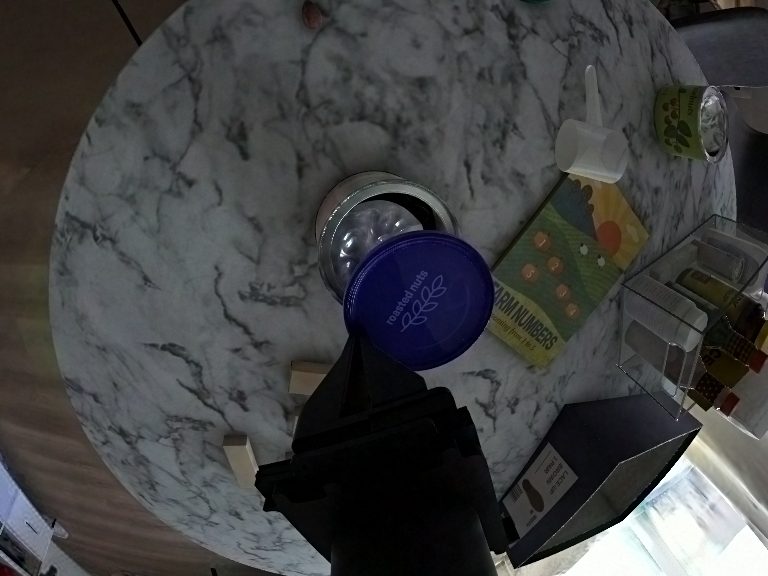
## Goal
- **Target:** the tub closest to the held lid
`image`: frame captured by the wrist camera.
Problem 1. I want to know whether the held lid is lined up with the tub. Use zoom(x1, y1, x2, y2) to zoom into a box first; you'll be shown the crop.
zoom(200, 40, 590, 430)
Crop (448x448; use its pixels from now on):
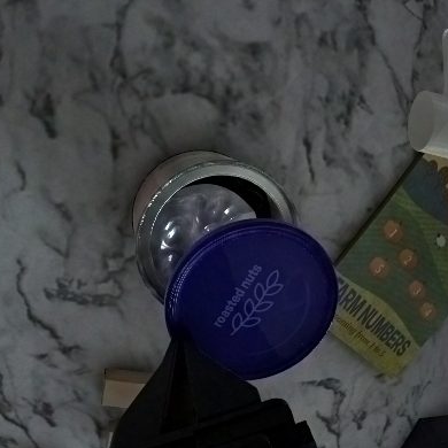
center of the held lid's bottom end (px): (253, 303)
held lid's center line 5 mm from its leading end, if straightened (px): (256, 308)
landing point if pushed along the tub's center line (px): (244, 291)
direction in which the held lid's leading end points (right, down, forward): [-0.13, -0.41, 0.90]
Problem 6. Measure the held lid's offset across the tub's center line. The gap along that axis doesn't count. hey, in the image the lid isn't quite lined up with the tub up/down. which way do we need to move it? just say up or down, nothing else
up
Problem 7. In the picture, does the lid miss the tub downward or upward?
It misses downward in the picture.
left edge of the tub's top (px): (134, 252)
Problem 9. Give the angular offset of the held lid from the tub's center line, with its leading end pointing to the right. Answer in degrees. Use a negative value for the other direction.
5
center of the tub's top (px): (221, 245)
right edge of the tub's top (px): (300, 240)
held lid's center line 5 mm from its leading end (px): (255, 308)
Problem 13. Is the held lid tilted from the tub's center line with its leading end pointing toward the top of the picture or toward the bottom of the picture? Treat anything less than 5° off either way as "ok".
ok
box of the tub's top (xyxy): [135, 159, 300, 321]
